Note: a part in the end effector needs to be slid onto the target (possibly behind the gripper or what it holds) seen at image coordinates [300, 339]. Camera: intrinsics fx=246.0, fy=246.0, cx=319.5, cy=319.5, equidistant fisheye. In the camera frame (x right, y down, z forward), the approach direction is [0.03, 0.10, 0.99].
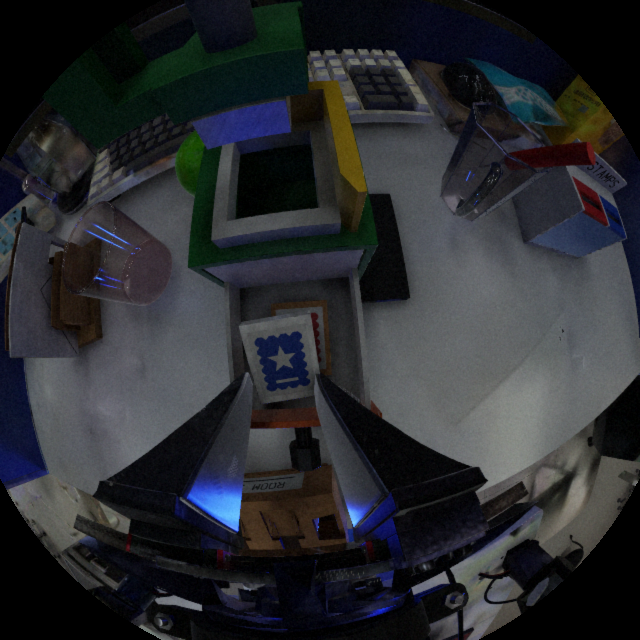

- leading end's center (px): (283, 357)
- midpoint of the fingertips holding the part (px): (288, 378)
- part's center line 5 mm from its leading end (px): (283, 362)
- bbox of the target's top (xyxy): [271, 299, 332, 378]
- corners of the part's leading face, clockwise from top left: (240, 321), (309, 310), (321, 387), (261, 397)
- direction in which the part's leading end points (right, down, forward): [-0.13, -0.30, 0.95]
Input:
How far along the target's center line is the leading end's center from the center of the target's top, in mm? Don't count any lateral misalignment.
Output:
Unclear from nearly end-on: roughly 9 to 23 mm. A look from the side would help.
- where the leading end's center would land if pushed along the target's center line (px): (289, 355)
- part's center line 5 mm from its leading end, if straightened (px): (281, 358)
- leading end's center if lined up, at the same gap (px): (297, 338)
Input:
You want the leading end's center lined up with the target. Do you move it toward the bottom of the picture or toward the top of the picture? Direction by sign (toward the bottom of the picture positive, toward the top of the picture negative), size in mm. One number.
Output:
-9
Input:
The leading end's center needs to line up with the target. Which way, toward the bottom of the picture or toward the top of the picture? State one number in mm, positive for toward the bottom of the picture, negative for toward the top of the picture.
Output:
-9
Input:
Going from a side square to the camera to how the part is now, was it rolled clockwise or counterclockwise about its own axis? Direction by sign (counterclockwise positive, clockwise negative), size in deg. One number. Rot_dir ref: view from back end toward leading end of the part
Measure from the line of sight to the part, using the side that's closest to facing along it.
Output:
12
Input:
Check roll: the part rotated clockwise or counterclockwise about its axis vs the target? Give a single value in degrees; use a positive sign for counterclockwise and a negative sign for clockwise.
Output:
6
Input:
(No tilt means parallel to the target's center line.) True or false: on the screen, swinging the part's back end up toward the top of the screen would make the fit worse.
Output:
False
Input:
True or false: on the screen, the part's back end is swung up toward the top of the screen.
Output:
False
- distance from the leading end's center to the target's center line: 11 mm
